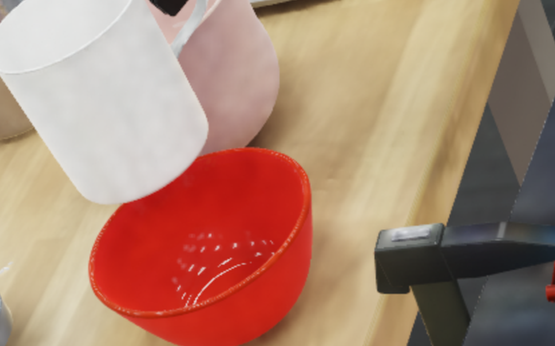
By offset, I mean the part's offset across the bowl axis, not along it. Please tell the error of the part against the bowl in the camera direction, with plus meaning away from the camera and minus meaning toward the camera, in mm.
+31 mm

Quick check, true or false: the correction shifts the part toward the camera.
True

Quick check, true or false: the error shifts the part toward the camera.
False

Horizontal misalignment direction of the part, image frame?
left
